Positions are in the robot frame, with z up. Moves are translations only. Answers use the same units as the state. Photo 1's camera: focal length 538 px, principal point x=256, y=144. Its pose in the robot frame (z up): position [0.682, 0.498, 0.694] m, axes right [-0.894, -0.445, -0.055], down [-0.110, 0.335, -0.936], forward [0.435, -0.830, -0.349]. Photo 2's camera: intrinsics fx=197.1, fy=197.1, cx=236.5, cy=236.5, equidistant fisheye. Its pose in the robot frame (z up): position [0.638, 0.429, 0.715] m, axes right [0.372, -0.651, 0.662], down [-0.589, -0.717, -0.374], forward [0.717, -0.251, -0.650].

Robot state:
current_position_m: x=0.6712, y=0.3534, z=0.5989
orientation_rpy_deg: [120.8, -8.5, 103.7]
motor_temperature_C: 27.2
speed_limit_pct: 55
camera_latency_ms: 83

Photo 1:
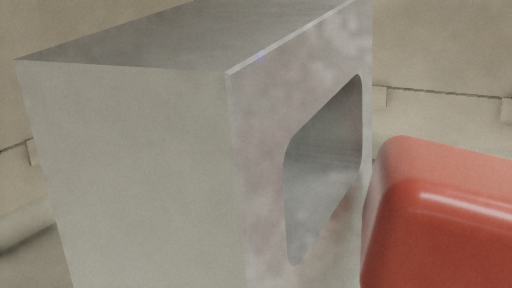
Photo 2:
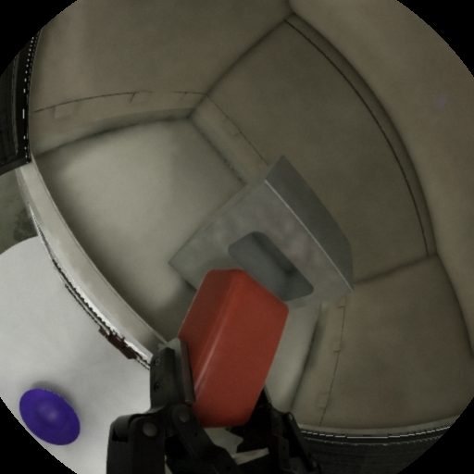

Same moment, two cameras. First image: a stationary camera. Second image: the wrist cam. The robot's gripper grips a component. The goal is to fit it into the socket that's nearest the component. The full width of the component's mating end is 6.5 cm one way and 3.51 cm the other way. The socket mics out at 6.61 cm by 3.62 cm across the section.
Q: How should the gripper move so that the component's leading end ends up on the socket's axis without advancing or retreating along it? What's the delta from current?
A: x=0.0000, y=-0.0014, z=0.0117
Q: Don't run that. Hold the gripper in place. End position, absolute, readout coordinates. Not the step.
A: x=0.6712, y=0.3534, z=0.5989
